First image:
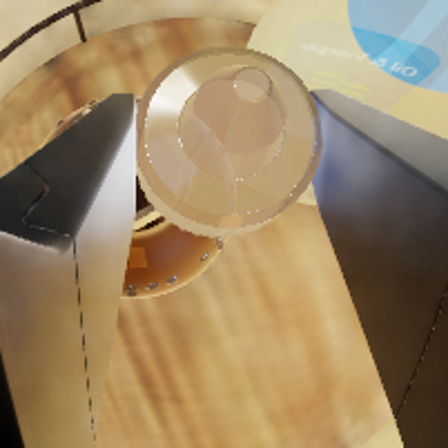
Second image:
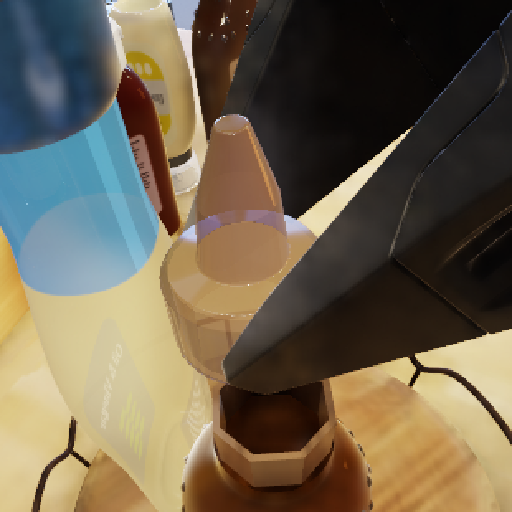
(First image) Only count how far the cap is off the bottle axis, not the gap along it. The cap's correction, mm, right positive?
-17.3 mm
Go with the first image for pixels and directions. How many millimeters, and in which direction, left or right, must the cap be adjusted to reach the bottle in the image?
17.3 mm, left
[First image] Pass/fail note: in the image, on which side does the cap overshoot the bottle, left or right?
Right
